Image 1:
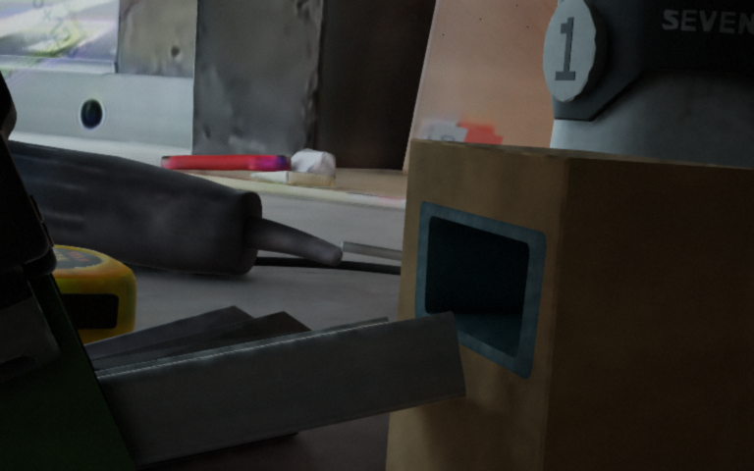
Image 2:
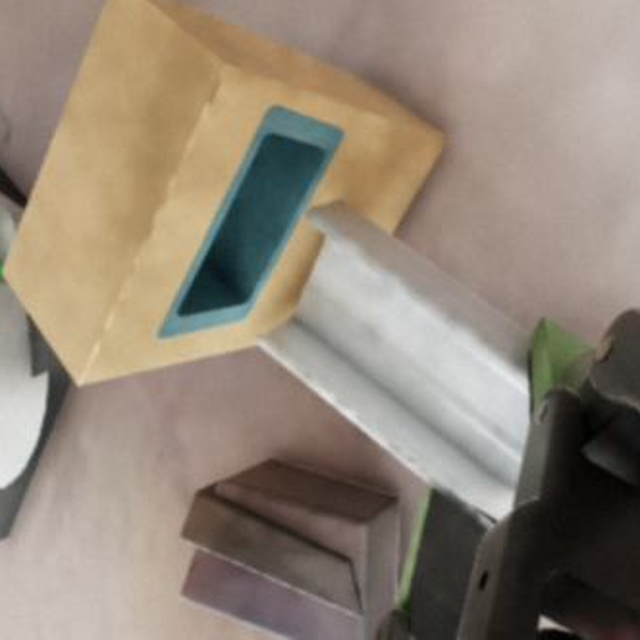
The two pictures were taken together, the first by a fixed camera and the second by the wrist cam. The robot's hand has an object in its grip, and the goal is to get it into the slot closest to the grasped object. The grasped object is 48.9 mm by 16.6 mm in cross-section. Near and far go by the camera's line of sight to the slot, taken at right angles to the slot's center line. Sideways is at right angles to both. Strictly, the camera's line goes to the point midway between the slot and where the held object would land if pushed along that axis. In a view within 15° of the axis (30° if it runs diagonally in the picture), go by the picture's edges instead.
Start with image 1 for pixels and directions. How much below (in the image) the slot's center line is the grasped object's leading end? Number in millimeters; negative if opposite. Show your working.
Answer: Leading end at [422, 353], slot at [470, 280]
Gap along the axis ≈ 5.2 mm
Pushed straight in, it lands at [446, 353]
Its miss has a component of 73.4 px down in the image
Scale that way ≈ 4.9 px/mm
Offset = 73.4 / 4.9 = 15.0 mm
So: 15.0
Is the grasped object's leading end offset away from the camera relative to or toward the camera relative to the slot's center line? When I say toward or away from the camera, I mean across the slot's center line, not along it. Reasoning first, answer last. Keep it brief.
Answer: Image 1: leading end at [422, 353], slot at [470, 280]
Image 2: leading end at [298, 270], slot at [254, 229]
Let g be the gap along the axis, d the offset away from image 1's camera, and s the offset downward in image 1
s ≈ 15.0 mm
In image 1 it looks 9.5 mm out along the axis: 0.93 g + 0.37 d - 0.01 s = 9.5
In image 2 it looks -0.5 mm across the axis (down is positive): 0.74 d - 0.67 s = -0.5
Solving: g = 5.2 mm, d = 12.9 mm
So: Away
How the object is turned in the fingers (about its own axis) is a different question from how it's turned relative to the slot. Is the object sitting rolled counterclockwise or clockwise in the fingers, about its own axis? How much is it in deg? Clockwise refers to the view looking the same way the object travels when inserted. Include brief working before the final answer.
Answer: Across its leading end, its midline runs from [415, 314] to [429, 393]
Square in the fingers, that would run from [417, 314] to [427, 392]
So it's rolled about 11° counterclockwise
So: Counterclockwise, 11°
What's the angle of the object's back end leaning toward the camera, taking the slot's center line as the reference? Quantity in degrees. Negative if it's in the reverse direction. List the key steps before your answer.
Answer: If it were straight, the object would be seen about 70° from end-on
It's seen about 73° from end-on
Its back end leans 73 - 70 = 3° away from the camera, so its leading end points toward the camera
So: -3
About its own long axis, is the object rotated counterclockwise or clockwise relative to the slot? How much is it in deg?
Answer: Counterclockwise, 12°
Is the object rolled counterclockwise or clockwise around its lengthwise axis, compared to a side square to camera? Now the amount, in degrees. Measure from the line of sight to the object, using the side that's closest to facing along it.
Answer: Clockwise, 4°
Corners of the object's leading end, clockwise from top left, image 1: [383, 316], [453, 311], [469, 397], [396, 388]
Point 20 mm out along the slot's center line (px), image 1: [375, 277]
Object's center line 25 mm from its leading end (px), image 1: [306, 376]
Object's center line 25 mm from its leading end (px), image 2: [366, 323]
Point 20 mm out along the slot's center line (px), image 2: [303, 277]
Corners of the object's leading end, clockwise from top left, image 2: [306, 208], [346, 194], [292, 319], [252, 343]
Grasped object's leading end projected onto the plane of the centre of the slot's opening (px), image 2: [287, 259]
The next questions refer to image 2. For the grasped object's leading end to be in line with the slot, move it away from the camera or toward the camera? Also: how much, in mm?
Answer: Toward, 19.8 mm
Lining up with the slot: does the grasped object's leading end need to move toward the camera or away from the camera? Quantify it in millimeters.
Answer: Toward, 19.8 mm
